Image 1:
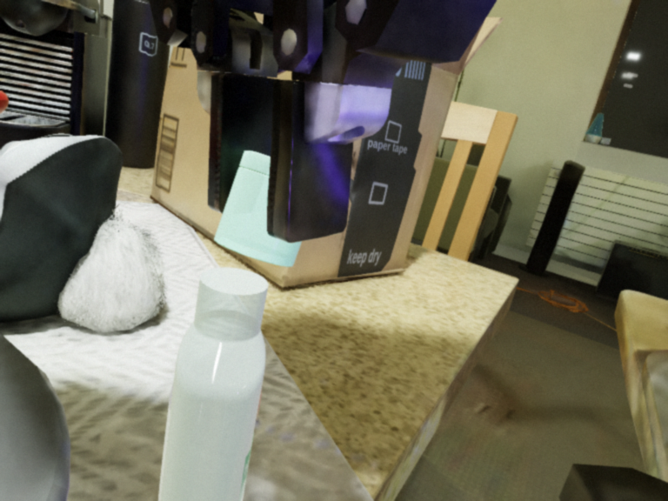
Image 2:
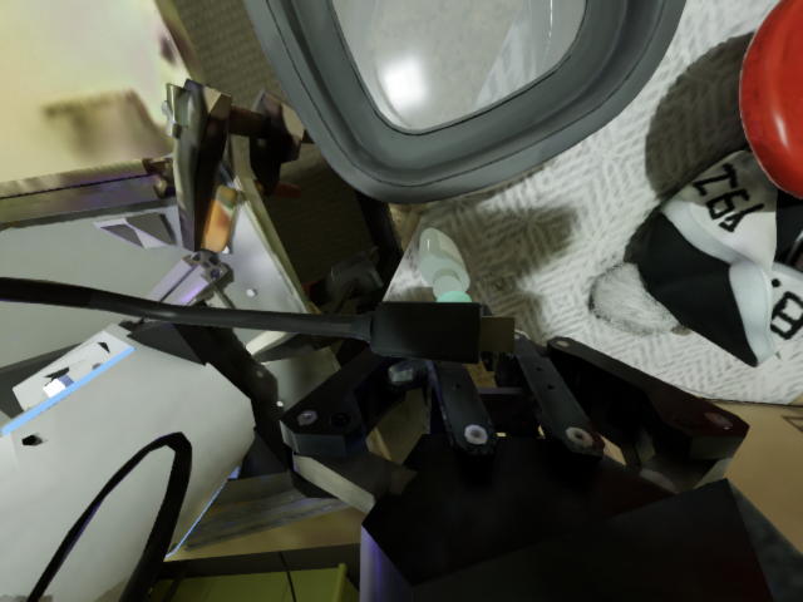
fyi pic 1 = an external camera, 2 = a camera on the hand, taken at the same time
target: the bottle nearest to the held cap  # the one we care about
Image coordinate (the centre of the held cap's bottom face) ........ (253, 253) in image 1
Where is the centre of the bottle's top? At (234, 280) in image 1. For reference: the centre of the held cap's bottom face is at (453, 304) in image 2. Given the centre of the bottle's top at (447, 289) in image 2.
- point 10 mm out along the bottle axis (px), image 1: (240, 244)
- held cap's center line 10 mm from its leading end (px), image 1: (265, 218)
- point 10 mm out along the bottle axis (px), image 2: (448, 296)
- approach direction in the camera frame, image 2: [0.06, -0.45, 0.89]
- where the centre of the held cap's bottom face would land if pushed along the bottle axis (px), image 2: (452, 300)
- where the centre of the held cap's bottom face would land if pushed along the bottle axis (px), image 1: (250, 271)
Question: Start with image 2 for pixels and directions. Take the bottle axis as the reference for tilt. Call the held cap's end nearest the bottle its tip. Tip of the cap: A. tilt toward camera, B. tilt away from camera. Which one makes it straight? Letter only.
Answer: B
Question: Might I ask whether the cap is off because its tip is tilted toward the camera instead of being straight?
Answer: Yes
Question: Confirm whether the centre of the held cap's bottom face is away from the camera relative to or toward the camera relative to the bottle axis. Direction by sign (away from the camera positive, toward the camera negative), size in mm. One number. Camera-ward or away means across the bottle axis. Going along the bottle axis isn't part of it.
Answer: 8.5
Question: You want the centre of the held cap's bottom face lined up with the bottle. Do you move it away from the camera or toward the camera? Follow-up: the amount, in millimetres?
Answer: toward, 8.5 mm
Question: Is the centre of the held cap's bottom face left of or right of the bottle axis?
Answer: right
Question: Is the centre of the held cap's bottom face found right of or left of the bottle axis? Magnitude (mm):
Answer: right, 1.9 mm
